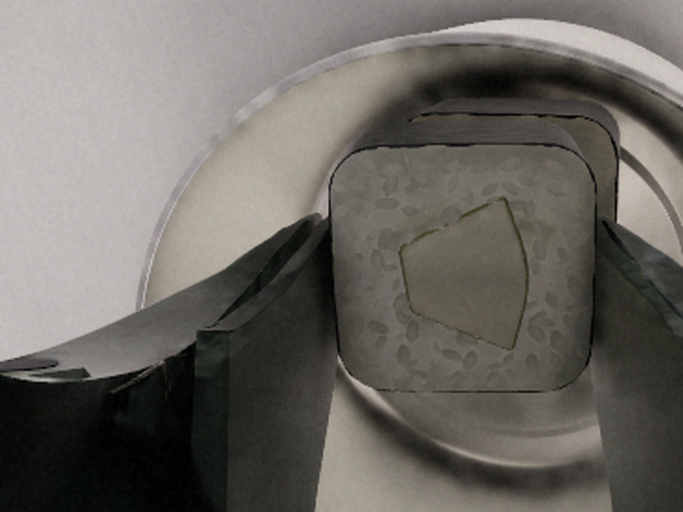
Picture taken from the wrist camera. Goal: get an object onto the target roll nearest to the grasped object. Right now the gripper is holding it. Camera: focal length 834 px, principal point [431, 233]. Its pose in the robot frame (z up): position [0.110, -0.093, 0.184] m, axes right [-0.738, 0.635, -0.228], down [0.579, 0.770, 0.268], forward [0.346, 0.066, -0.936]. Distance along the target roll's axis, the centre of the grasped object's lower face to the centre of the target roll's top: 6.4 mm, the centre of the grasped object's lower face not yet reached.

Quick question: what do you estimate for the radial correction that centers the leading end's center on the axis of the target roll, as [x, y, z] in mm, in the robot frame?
[-3.8, 3.8, 0.0]

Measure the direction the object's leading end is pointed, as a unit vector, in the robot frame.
[0.12, -0.12, -0.98]

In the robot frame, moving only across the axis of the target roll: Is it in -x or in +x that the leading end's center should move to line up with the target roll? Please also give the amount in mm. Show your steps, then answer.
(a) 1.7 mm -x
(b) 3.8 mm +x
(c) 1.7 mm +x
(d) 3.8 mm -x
Move right ≈ 5.4 mm, along [-0.76, 0.65, 0.00]
Move down in the image ≈ 0.4 mm, along [0.65, 0.76, 0.00]
x: 5.4 × -0.76 + 0.4 × 0.65 = -3.8 mm
So: d

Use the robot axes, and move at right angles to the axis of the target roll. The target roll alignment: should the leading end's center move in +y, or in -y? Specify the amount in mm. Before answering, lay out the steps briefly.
Move right ≈ 5.4 mm, along [-0.76, 0.65, 0.00]
Move down in the image ≈ 0.4 mm, along [0.65, 0.76, 0.00]
y: 5.4 × 0.65 + 0.4 × 0.76 = 3.8 mm
So: +y, 3.8 mm

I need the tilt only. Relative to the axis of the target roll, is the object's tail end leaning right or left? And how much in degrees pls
right, 10°

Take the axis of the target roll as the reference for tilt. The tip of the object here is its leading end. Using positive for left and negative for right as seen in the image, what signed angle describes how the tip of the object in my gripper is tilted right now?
10°

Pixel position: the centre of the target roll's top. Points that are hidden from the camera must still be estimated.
[499, 226]

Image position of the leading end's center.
[465, 232]

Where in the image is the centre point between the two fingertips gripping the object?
[462, 182]

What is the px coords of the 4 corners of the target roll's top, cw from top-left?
[388, 111], [620, 115], [609, 340], [394, 323]

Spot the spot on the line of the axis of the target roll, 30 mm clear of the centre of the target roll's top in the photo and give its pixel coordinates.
[470, 277]

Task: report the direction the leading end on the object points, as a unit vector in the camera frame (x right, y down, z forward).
[0.06, -0.29, 0.96]

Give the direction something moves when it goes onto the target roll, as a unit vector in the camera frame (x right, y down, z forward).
[0.23, -0.27, 0.94]

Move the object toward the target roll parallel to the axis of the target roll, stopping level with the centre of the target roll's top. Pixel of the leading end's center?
[471, 223]

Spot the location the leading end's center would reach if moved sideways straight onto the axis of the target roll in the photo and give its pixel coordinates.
[494, 236]
